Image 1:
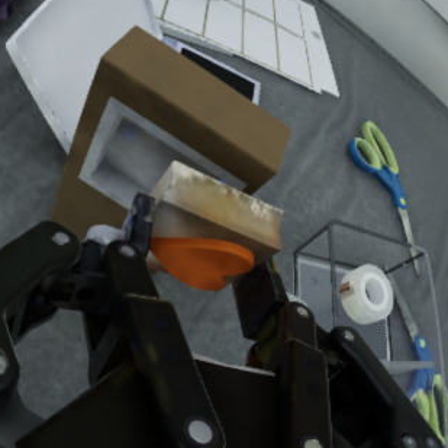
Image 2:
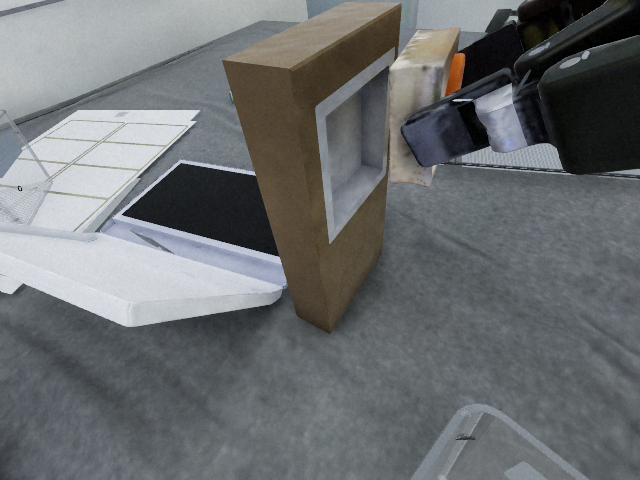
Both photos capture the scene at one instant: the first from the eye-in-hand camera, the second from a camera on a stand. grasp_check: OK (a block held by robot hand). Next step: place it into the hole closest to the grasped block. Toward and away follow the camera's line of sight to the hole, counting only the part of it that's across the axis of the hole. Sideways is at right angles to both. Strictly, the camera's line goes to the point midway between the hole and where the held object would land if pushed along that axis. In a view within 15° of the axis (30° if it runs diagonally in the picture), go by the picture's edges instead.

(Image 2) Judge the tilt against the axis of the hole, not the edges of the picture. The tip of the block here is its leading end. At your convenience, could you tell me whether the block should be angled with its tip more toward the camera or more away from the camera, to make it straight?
Away
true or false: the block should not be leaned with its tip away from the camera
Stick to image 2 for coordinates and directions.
false
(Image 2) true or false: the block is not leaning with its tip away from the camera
true
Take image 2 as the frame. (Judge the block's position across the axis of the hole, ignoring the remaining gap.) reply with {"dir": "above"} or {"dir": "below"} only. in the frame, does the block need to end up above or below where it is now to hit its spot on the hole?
{"dir": "below"}
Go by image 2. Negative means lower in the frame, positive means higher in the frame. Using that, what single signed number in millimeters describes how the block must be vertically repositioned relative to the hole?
-20.9 mm
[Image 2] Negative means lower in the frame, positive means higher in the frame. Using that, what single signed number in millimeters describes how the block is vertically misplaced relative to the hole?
+20.9 mm
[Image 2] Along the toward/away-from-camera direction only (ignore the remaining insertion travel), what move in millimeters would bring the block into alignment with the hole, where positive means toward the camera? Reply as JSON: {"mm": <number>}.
{"mm": 17.2}
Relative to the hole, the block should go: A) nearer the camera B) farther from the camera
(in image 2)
A
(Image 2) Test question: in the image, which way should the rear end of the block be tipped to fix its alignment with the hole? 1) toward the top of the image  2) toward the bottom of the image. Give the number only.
2
